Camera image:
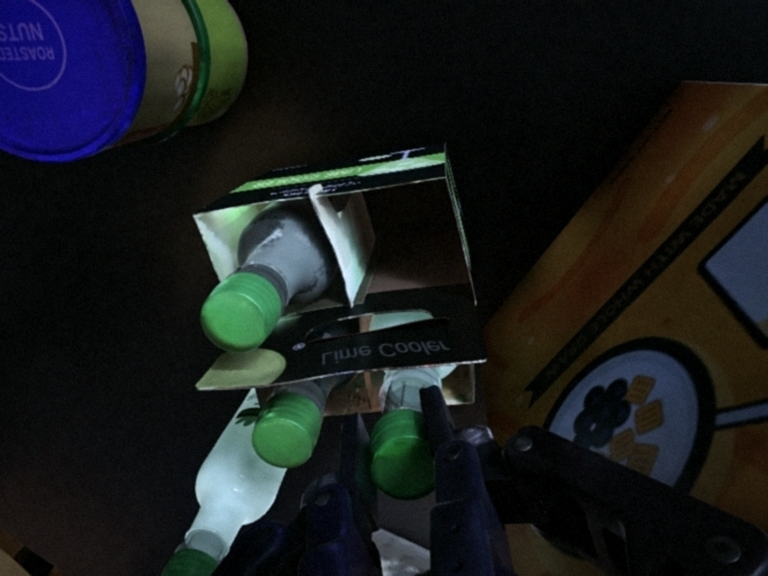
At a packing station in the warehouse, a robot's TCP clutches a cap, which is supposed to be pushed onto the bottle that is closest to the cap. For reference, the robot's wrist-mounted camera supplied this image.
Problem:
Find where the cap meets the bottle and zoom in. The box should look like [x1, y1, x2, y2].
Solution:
[360, 370, 500, 510]
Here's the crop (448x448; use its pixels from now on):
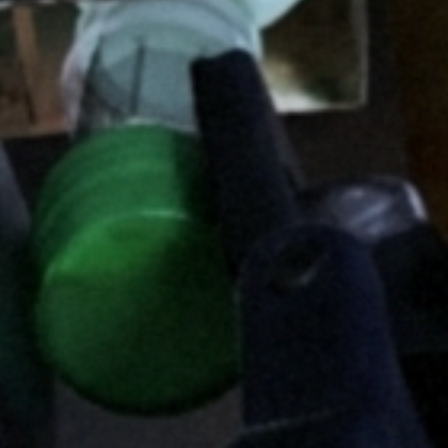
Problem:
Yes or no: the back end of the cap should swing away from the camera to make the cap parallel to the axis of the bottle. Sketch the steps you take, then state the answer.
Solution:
If it were straight, the cap would be seen about 40° from end-on
It's seen about 32° from end-on
Its back end leans 40 - 32 = 8° toward the camera, so its leading end points away from the camera
So: yes
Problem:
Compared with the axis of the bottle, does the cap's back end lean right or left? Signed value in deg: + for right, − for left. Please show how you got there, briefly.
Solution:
Leading end at [143, 223]
10 mm back along its center line: [148, 276]
If it were straight, that would be at [136, 286]
The difference has a component of 11.0 px right
At about 9.51 px/mm, that's 11.0 / 9.51 = 1.2 mm
Its back end leans asin(1.2 / 10) = 7° that way, so its leading end points left
So: 7
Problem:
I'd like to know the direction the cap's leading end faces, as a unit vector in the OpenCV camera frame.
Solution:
[-0.01, -0.27, 0.96]
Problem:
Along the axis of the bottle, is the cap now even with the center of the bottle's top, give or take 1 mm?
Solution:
no
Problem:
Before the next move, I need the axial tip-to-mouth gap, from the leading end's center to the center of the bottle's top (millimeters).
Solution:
7.4 mm
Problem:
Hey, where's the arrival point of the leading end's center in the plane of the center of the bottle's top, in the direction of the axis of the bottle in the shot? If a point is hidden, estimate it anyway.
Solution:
[148, 180]
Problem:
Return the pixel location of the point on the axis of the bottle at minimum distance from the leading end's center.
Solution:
[149, 223]
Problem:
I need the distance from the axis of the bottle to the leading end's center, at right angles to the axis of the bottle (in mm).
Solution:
0.6 mm
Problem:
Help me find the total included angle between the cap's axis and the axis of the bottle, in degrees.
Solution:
10°
